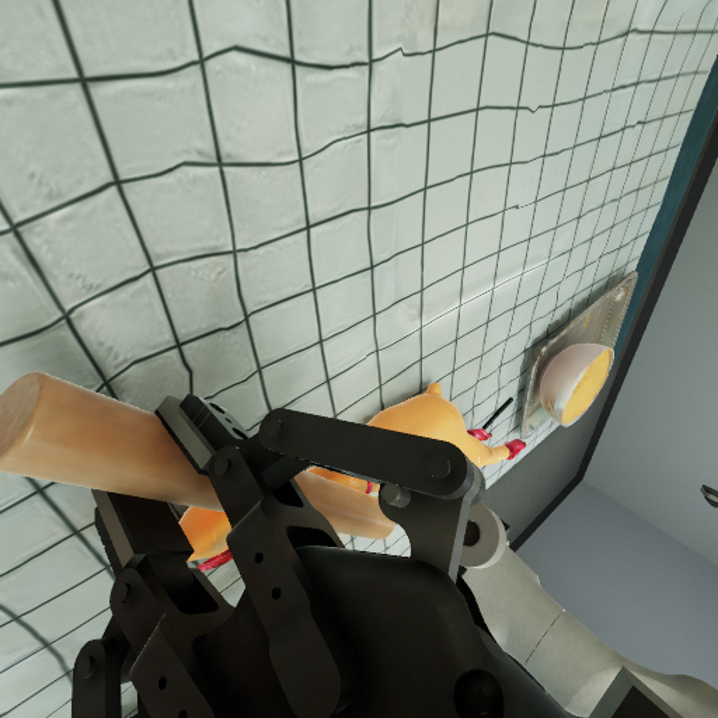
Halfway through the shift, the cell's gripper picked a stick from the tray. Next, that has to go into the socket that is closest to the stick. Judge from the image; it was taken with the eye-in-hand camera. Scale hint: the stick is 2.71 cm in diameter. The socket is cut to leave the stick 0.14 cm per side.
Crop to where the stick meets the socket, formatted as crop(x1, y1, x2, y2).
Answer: crop(300, 390, 600, 690)
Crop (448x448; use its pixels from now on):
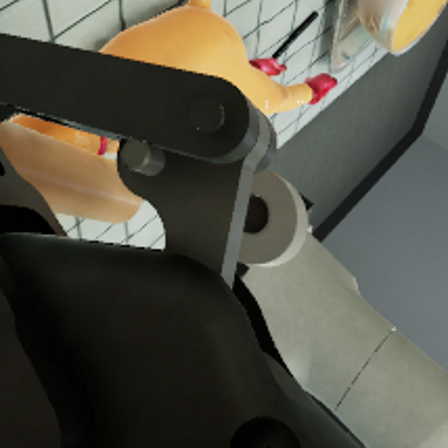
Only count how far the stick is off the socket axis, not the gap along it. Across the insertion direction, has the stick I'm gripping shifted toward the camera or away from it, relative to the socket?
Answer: It has shifted toward the camera.
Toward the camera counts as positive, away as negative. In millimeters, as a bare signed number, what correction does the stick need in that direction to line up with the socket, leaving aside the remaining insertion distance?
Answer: -6.7
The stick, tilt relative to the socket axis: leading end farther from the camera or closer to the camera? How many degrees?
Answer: farther, 3°
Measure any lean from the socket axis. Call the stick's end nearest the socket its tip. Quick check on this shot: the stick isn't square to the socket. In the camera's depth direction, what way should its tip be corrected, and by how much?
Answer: Toward the camera, 3°
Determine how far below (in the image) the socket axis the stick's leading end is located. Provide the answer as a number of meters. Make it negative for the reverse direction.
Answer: 0.0117
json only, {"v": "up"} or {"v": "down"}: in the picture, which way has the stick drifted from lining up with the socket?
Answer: {"v": "down"}
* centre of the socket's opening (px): [249, 213]
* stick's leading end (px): [118, 193]
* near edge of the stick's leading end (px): [143, 201]
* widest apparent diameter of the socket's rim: 41 px
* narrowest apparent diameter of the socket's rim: 37 px
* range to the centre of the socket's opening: 53.6 cm
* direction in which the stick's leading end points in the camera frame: [0.45, 0.42, 0.78]
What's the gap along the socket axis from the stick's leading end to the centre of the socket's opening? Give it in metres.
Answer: Unclear at this size: roughly 0.2100 to 0.2650 m. A closer look would help.
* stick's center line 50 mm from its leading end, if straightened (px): [64, 178]
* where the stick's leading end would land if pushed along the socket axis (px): [255, 231]
